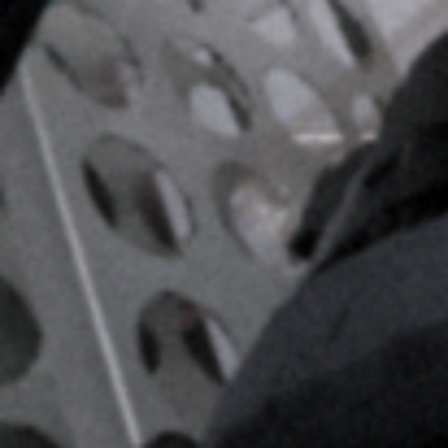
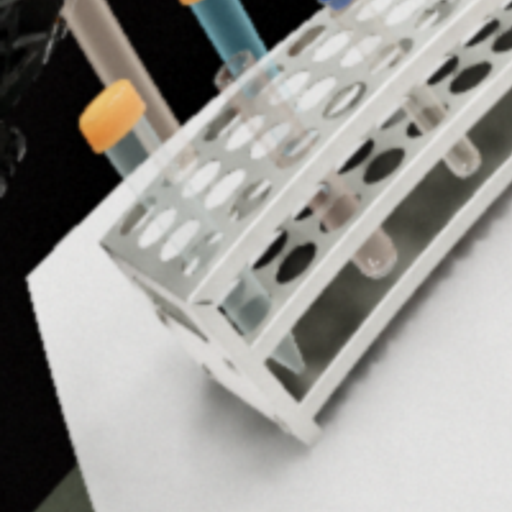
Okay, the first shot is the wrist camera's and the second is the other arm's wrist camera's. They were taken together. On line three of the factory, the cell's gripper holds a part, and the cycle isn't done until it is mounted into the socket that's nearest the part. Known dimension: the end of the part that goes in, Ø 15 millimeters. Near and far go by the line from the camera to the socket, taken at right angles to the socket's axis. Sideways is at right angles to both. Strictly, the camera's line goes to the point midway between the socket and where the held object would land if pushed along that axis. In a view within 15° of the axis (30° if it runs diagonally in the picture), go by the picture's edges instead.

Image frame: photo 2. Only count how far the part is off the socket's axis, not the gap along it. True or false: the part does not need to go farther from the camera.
True
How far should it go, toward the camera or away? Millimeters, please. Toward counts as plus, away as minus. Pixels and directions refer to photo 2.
+4 mm
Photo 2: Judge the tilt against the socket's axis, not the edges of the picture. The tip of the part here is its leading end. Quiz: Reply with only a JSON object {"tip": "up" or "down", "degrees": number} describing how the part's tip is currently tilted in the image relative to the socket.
{"tip": "down", "degrees": 2}
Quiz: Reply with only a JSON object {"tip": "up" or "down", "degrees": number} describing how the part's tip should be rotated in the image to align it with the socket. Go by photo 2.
{"tip": "up", "degrees": 2}
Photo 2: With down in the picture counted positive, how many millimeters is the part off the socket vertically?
3 mm
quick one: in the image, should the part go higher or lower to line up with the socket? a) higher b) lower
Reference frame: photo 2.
a
